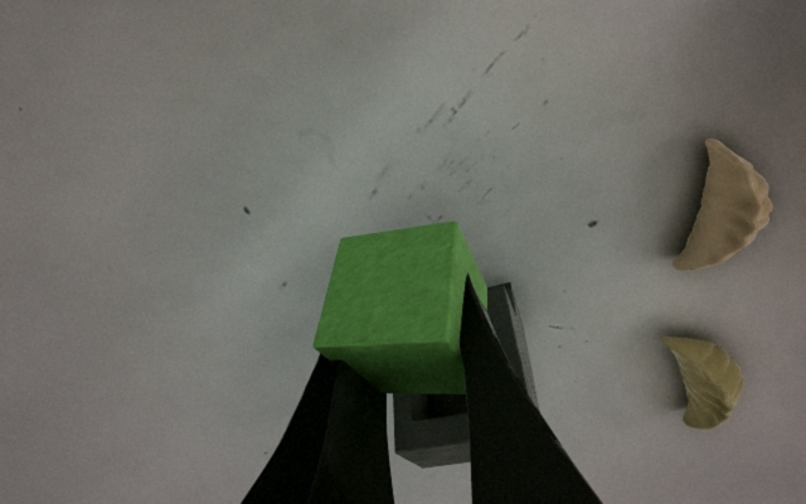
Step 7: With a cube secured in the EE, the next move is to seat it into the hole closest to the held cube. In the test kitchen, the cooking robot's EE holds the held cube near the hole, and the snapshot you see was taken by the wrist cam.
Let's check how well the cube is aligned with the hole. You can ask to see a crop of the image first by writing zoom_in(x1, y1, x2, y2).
zoom_in(290, 230, 550, 490)
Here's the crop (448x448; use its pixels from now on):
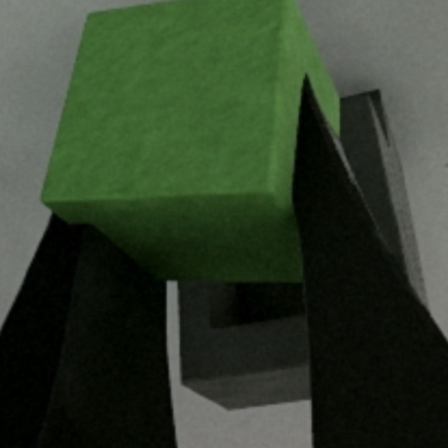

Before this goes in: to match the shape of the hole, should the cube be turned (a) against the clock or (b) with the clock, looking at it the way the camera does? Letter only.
a

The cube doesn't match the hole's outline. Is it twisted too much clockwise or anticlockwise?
clockwise

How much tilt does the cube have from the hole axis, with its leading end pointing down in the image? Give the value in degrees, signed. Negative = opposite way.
1

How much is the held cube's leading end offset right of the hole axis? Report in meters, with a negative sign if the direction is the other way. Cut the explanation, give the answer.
0.0033

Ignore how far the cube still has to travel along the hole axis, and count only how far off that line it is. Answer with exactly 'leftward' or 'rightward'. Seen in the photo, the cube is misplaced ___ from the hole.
rightward

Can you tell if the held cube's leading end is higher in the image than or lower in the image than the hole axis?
Lower

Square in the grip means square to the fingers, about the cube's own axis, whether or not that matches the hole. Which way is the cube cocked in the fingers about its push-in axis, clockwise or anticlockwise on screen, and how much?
clockwise, 10°

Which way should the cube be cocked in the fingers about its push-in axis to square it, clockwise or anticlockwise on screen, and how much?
anticlockwise, 10°

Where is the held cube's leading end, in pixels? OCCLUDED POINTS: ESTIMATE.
(243, 188)

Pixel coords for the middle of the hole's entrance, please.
(280, 236)

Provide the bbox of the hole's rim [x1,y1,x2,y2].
[201, 149, 376, 330]

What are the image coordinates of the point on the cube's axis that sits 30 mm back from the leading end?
(176, 102)

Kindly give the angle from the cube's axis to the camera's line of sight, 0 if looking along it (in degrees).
31°

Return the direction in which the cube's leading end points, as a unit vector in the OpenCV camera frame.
[0.37, 0.57, 0.74]

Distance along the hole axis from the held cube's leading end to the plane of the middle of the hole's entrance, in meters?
0.0362 m

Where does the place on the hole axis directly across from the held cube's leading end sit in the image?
(224, 165)

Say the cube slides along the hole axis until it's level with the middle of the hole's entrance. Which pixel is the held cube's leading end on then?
(297, 257)
